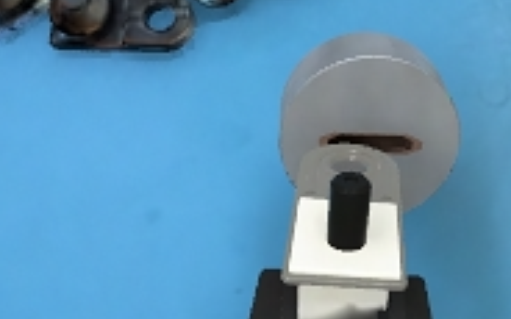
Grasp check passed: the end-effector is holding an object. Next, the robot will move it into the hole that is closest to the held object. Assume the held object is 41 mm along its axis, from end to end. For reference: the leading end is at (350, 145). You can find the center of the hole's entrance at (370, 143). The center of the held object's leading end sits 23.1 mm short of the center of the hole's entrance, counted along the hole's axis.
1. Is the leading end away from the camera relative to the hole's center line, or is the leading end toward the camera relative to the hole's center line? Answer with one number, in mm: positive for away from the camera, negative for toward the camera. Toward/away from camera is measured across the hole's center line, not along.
-11.5

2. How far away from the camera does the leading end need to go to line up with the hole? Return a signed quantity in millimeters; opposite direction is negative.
11.5

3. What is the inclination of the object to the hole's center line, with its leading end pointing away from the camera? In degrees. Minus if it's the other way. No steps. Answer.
-1

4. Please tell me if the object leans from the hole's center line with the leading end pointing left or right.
right

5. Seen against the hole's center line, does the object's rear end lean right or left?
left

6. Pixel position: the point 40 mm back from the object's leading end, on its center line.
(344, 281)

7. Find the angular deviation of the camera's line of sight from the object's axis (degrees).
27°

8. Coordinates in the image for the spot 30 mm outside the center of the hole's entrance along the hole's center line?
(386, 213)

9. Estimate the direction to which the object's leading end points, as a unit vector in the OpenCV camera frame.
[0.00, -0.49, 0.87]

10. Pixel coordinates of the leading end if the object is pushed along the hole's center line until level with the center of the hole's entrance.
(342, 98)
